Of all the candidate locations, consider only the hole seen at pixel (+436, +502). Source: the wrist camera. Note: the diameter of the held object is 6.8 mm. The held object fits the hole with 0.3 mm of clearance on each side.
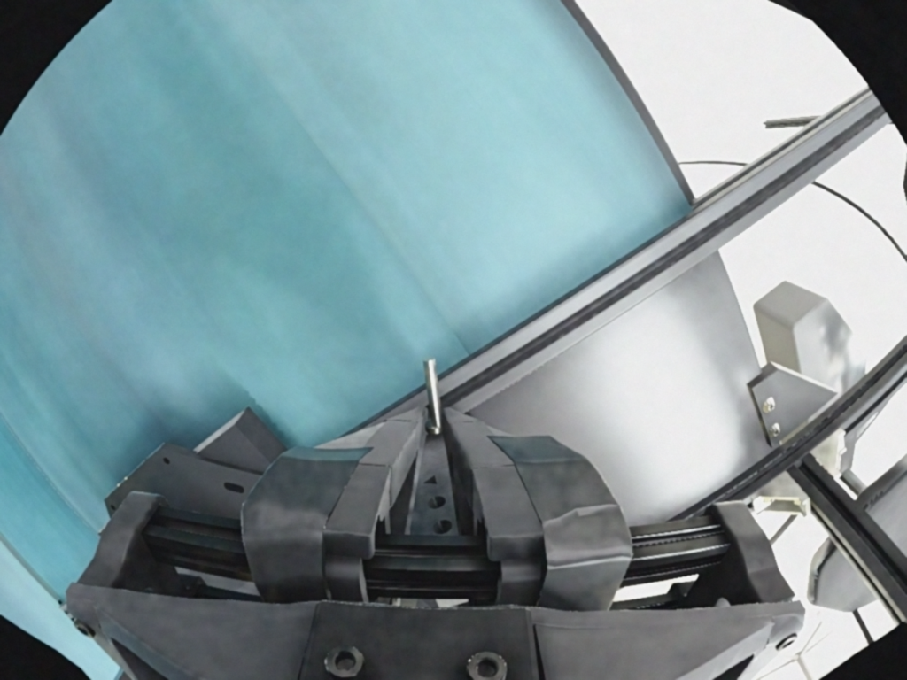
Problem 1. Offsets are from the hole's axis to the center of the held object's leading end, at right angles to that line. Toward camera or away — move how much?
2.4 mm toward the camera.
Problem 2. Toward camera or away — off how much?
2.4 mm away from the camera.
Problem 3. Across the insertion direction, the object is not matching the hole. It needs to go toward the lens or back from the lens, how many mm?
Toward the lens, 2.4 mm.
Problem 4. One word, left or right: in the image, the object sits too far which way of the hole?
right
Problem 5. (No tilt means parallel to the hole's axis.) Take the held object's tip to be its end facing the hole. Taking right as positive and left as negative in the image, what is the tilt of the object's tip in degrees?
-8°
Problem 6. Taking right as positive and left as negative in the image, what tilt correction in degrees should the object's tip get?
8°
